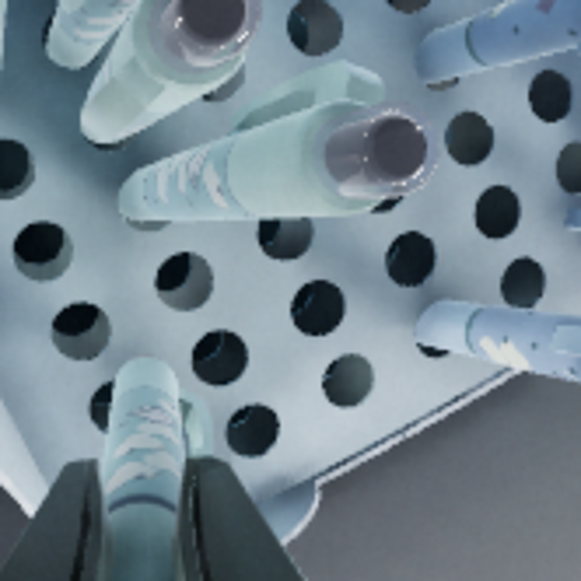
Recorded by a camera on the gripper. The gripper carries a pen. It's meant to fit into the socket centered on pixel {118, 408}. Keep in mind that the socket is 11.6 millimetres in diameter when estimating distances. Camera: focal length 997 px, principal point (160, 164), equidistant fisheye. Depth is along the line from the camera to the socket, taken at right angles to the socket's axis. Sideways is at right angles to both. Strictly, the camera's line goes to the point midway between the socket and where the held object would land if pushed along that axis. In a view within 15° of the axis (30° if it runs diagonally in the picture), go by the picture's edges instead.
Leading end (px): (146, 372)
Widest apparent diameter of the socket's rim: 60 px
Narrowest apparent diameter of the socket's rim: 56 px
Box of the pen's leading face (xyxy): [124, 351, 167, 393]
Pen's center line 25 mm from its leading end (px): (145, 403)
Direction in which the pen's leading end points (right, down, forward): [-0.01, 0.00, 1.00]
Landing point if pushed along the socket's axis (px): (145, 370)
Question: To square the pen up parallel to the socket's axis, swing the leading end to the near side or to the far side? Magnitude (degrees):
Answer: 6° to the near side
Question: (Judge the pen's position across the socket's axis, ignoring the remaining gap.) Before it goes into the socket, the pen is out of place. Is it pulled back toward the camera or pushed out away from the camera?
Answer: Pulled back
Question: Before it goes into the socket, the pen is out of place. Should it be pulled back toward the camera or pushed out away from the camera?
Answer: Pushed out
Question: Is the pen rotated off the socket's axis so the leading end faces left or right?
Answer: Right
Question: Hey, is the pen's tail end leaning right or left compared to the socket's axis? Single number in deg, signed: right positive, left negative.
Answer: -6
